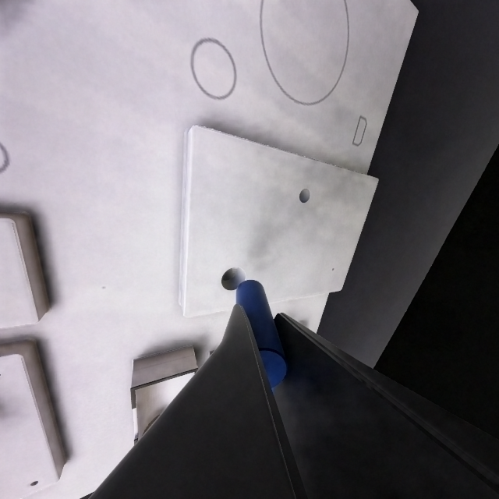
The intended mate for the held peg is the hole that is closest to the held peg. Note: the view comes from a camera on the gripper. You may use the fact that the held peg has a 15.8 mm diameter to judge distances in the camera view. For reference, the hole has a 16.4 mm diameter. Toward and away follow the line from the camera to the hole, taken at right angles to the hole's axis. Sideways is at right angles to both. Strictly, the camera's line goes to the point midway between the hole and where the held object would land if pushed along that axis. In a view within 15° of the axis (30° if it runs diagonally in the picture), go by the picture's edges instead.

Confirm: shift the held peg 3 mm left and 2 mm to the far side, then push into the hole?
Not yet. Tilt the held peg's tail end 14.6° right and 18.1° to the far side, pivoting on its leading end. Then make that move, and slide it straight in.
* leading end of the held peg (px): x=250, y=292
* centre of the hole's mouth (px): x=233, y=279
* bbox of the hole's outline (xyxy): [221, 267, 245, 290]
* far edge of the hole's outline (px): x=240, y=286
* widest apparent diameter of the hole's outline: 26 px
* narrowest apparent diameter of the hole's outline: 21 px
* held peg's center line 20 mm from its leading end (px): x=253, y=313
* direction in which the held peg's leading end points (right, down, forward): [-0.07, -0.25, 0.97]
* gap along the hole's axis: 22 mm
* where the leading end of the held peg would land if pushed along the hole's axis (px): x=235, y=274
